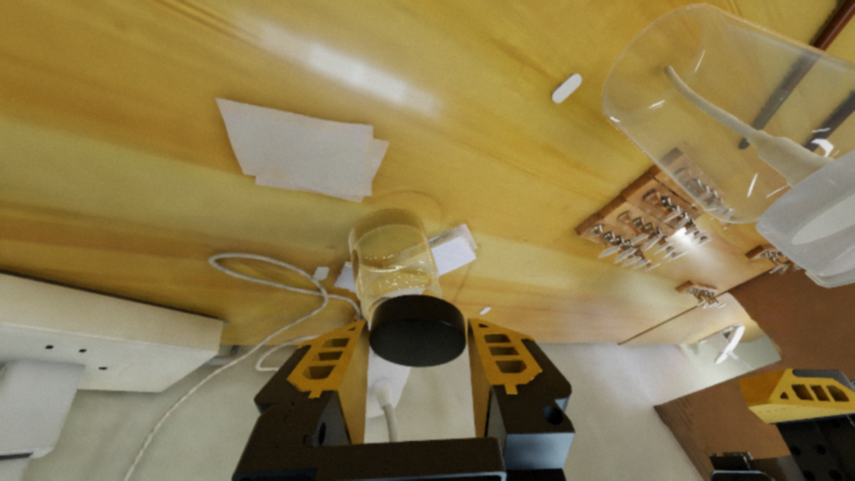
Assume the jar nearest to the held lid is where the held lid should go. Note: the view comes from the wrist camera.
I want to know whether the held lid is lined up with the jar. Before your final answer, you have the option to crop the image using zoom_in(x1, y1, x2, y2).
zoom_in(340, 200, 500, 360)
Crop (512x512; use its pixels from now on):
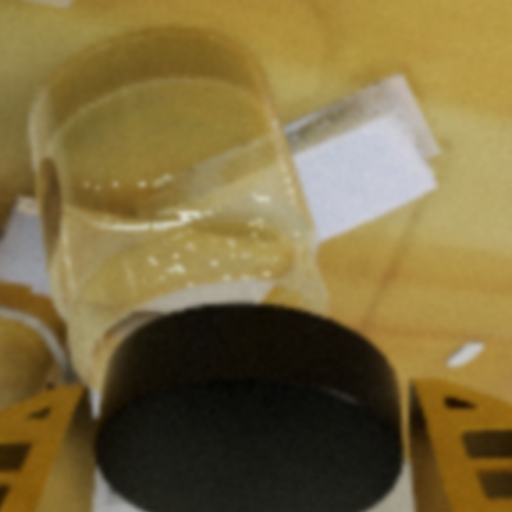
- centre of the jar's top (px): (205, 344)
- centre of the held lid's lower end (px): (251, 389)
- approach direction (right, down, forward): [-0.25, -0.76, 0.60]
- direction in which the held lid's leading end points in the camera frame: [0.02, -0.70, 0.72]
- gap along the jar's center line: 11.6 mm
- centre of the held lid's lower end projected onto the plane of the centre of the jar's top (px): (236, 327)
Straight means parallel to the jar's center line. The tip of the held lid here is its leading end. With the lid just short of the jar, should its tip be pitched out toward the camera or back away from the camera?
Out toward the camera
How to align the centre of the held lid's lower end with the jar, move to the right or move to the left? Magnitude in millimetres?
left, 5.9 mm
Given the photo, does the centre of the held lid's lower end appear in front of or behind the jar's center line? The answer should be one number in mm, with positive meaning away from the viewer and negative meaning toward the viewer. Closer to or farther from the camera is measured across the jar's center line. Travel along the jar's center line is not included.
-3.3
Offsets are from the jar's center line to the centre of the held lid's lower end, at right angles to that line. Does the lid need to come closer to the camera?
No.
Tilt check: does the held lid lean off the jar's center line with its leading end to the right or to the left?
right
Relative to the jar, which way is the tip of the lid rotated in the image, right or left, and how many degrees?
Right, 14.8 degrees
